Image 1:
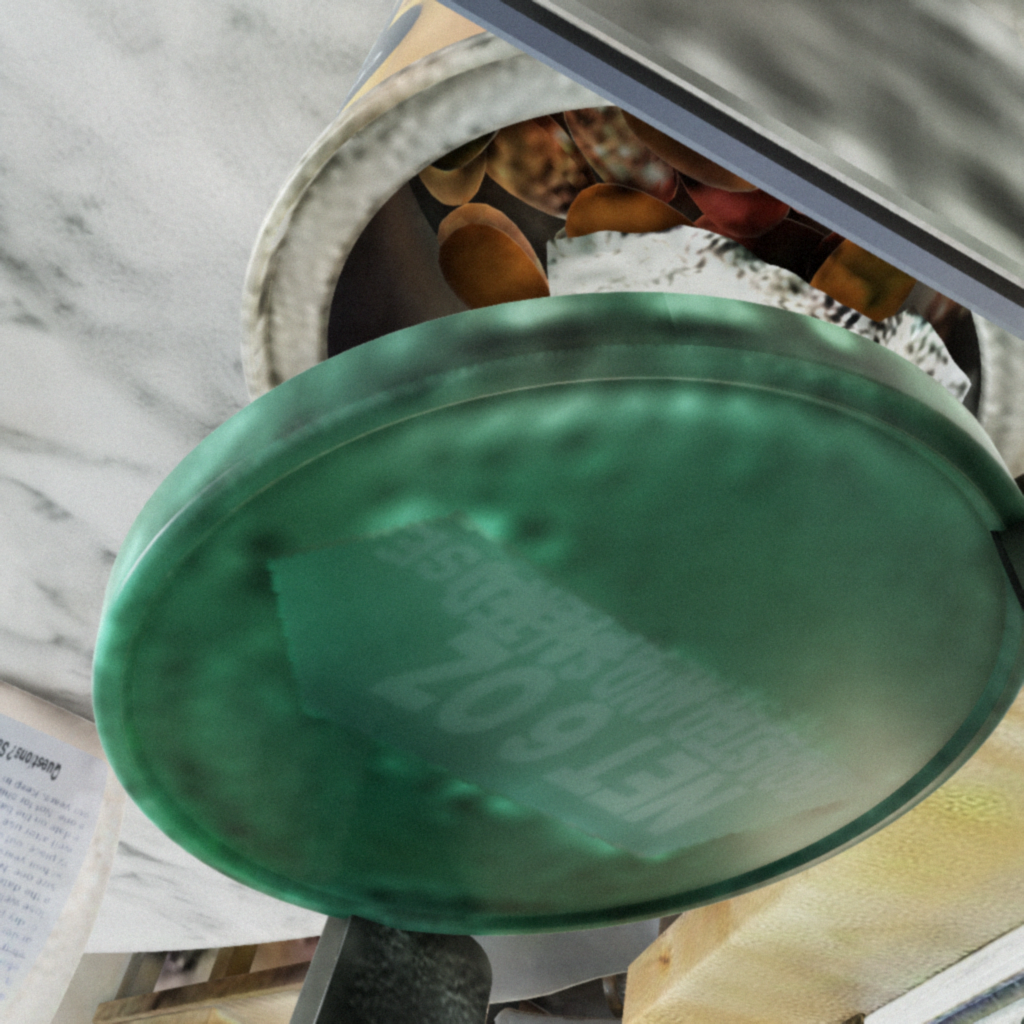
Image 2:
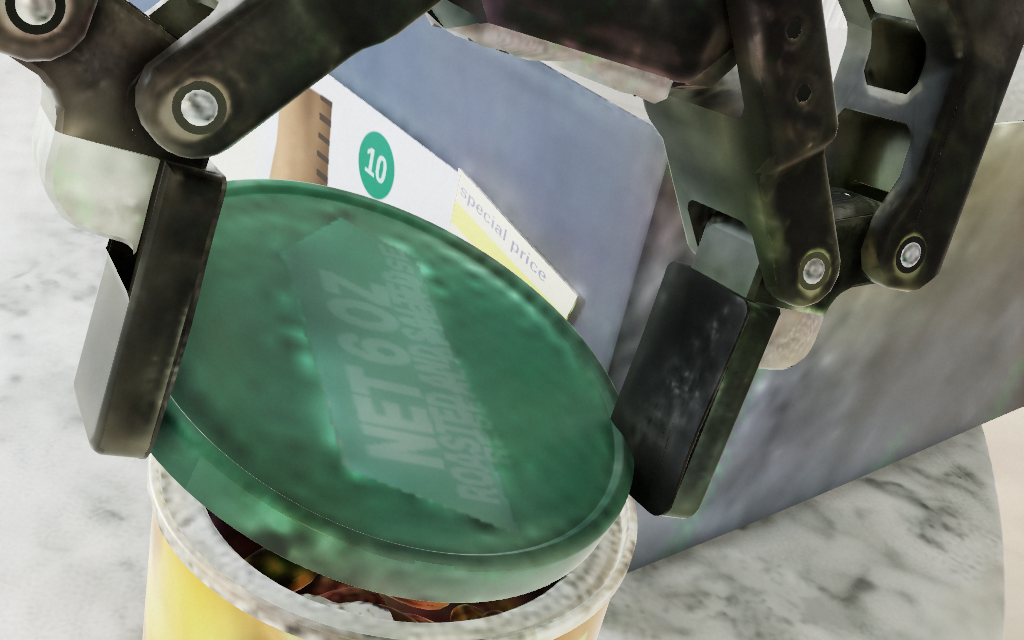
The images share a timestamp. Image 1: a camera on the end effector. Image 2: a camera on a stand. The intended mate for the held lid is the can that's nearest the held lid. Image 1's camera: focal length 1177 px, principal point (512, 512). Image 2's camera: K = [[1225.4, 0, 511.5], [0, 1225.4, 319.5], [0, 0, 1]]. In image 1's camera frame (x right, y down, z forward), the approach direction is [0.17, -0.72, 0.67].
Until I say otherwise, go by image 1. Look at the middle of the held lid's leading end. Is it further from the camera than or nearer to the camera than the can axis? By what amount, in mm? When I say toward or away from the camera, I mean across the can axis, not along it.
11.1 mm further
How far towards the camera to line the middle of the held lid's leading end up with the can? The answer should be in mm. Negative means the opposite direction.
11.1
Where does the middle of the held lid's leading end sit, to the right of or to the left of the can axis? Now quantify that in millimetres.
2.5 mm left
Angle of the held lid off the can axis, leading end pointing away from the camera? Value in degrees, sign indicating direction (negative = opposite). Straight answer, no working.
3
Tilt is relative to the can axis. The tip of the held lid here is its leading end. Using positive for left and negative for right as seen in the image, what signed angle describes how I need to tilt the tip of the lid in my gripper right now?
-15°
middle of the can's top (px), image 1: (633, 428)
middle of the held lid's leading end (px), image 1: (570, 665)
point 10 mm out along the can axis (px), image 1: (622, 497)
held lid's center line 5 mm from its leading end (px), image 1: (577, 707)
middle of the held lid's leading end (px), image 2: (376, 380)
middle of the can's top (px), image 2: (401, 469)
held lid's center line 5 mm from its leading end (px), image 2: (389, 358)
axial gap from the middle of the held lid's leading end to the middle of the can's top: 23.1 mm
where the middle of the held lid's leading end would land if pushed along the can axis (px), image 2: (355, 493)
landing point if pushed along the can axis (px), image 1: (599, 497)
